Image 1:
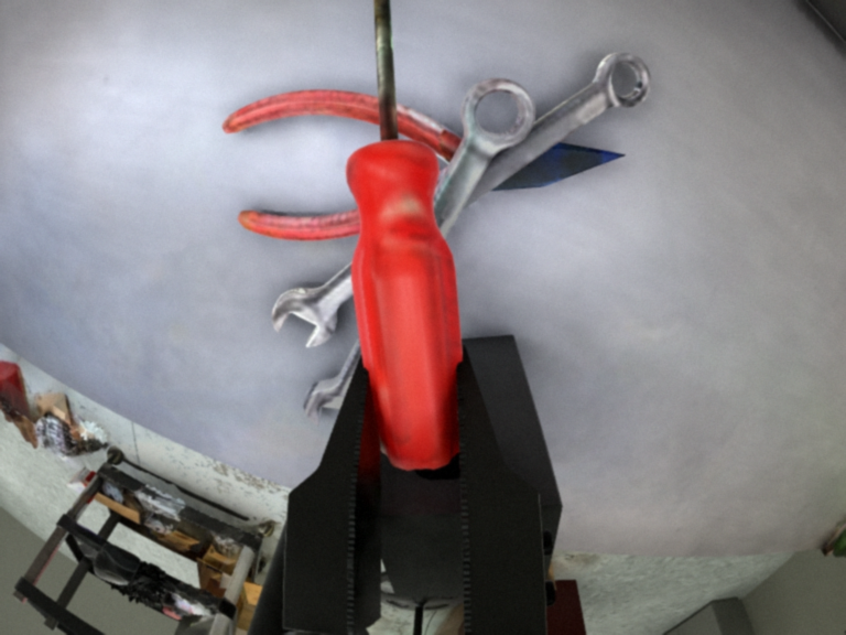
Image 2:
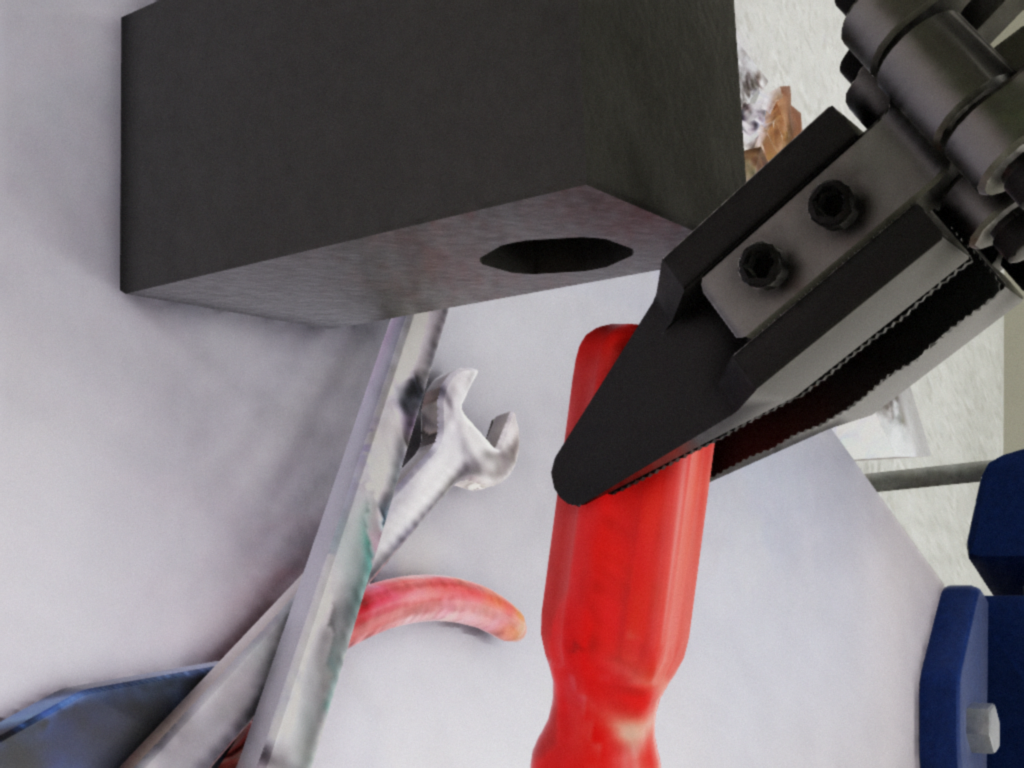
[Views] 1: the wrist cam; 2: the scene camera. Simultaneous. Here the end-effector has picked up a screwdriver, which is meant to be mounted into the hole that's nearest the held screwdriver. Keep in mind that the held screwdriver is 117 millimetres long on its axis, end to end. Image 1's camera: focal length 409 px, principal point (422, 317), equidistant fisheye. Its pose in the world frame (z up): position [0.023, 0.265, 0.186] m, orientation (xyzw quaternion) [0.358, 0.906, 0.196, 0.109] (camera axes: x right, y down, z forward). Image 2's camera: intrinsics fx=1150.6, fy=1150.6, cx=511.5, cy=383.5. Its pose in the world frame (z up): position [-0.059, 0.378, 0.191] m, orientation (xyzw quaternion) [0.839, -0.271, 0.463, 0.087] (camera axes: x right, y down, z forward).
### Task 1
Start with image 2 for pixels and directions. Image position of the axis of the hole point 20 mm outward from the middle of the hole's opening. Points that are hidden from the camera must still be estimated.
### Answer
(562, 392)

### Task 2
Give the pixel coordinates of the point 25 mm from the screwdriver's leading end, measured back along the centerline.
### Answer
(629, 502)

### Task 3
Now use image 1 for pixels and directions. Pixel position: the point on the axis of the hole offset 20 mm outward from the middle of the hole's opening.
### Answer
(439, 393)

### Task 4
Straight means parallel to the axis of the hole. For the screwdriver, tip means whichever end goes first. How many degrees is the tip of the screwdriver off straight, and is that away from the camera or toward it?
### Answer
13°, toward the camera

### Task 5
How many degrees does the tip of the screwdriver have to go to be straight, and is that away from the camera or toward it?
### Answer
13°, away from the camera

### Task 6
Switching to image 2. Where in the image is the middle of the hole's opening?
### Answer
(556, 256)

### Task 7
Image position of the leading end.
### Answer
(655, 327)

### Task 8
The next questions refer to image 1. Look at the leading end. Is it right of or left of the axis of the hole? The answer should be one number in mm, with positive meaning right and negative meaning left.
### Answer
-5.6

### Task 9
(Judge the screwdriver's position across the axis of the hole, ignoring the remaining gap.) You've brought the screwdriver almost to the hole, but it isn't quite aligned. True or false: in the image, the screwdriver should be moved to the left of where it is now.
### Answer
False

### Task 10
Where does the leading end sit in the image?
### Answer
(423, 455)

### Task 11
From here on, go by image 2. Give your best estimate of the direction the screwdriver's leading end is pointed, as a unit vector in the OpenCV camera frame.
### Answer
[0.14, -0.99, 0.00]

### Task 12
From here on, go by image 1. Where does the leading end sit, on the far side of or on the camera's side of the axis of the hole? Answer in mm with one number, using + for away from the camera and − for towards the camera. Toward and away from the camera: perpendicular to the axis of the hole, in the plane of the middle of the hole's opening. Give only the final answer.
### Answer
-12.8

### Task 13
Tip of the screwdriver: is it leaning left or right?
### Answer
Left.

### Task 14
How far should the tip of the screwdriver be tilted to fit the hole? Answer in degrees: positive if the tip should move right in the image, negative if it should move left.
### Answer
+2°

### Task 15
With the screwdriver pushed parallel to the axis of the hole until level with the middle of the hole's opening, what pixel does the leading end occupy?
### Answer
(429, 488)

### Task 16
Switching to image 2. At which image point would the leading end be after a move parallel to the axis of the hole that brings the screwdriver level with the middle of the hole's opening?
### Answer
(650, 246)

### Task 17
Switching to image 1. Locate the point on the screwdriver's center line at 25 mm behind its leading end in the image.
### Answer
(412, 354)

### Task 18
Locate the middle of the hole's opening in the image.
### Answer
(445, 451)
